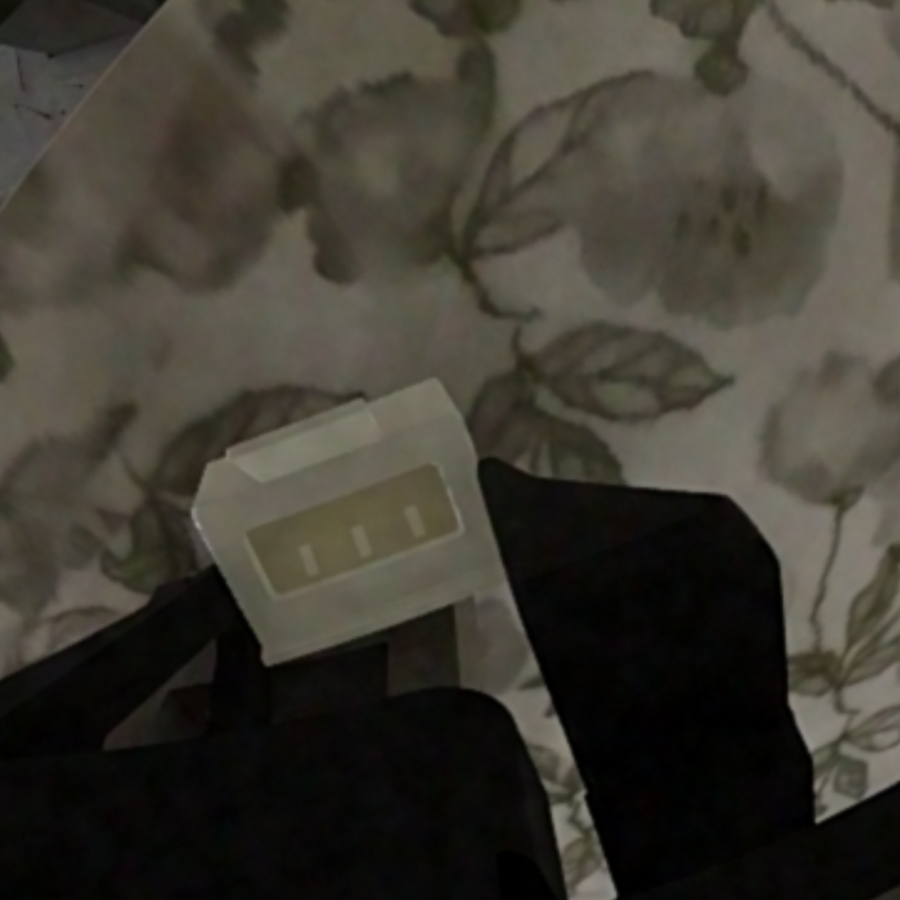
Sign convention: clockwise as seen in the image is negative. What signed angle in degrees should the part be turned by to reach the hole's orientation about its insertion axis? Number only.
-8.0
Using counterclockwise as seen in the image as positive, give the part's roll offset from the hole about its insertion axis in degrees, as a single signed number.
8.0
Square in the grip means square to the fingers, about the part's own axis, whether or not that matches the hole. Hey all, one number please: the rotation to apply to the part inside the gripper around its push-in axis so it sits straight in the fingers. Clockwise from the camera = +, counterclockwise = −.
7.8°
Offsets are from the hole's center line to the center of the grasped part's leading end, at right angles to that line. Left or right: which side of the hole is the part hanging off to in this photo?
right
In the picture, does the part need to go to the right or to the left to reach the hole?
It needs to go to the left.
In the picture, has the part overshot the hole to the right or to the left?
It has overshot to the right.
